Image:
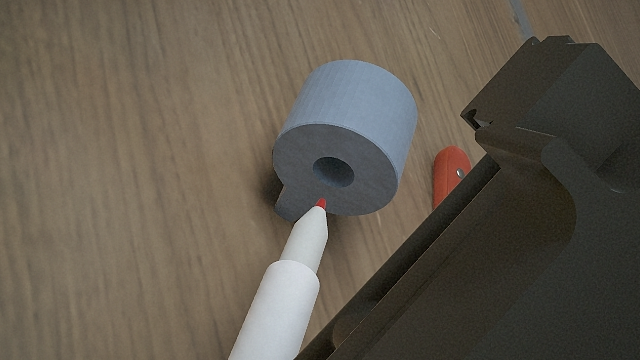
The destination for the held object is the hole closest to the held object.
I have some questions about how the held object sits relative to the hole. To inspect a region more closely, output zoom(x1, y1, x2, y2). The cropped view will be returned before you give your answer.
zoom(250, 110, 430, 290)
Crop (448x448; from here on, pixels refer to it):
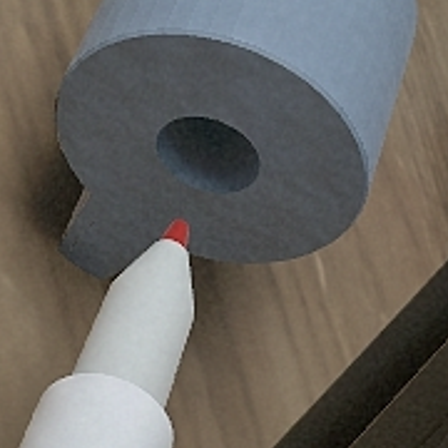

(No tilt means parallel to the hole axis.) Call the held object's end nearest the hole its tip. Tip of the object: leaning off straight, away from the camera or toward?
Away

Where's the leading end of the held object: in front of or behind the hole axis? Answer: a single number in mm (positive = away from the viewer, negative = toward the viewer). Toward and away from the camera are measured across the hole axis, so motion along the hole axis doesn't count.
0.3

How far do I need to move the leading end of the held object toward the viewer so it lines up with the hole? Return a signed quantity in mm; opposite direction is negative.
0.3

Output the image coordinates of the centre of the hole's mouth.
(207, 155)

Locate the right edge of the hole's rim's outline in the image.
(258, 175)

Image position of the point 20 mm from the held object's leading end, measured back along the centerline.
(144, 320)

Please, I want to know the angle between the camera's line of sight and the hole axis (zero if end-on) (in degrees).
49

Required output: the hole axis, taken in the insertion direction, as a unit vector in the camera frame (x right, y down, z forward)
[0.28, -0.71, 0.65]

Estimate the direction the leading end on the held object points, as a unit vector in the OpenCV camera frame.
[0.23, -0.57, 0.79]

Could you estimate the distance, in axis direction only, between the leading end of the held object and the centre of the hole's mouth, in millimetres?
12.2

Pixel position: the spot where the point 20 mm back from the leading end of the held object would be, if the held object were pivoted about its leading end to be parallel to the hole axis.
(135, 340)

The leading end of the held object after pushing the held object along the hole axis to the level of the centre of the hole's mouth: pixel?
(206, 156)
